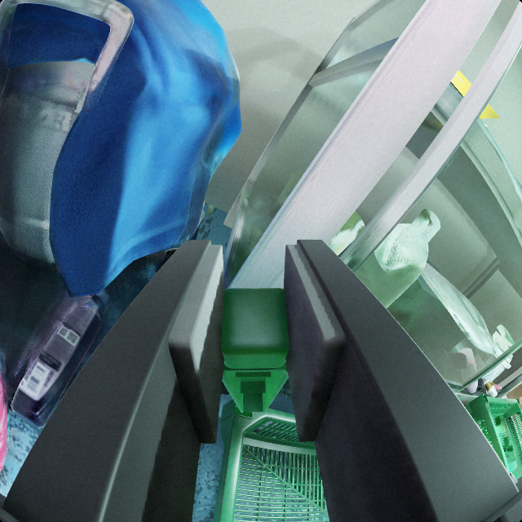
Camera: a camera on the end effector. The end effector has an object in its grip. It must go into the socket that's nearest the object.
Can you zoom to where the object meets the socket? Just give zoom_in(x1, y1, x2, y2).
zoom_in(220, 370, 320, 470)
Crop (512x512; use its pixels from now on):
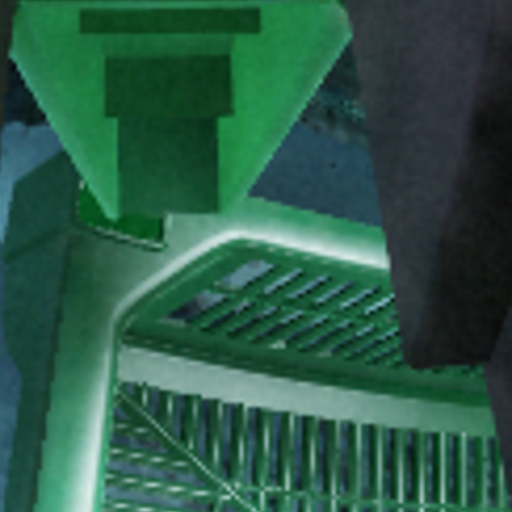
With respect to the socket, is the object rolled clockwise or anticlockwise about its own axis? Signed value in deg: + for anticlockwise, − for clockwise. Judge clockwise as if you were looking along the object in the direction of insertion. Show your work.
Across its leading end, its midline runs from x=122, y=172 to x=213, y=170
Matched to the socket, that would run from x=123, y=164 to x=212, y=179
So it's rolled about 11° anticlockwise
=> 11
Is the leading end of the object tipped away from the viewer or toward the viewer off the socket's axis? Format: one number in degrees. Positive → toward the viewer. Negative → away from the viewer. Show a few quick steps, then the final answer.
Leading end at x=167, y=172
50 mm back along its center line: x=168, y=138
If it were straight, that would be at x=315, y=78
The difference has a component of 127.9 px toward the viewer
At about 5.11 px/mm, that's 127.9 / 5.11 = 25.0 mm
Its rear end leans asin(25.0 / 50) = 30° that way, so its leading end points away from the viewer
=> -30
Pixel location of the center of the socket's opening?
x=125, y=191
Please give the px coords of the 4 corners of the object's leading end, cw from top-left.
x=121, y=129, x=211, y=128, x=214, y=213, x=123, y=215
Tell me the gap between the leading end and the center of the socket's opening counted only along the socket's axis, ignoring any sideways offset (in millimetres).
18.5 mm
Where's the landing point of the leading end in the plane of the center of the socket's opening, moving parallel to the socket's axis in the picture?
x=123, y=198
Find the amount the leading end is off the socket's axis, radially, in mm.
1.7 mm
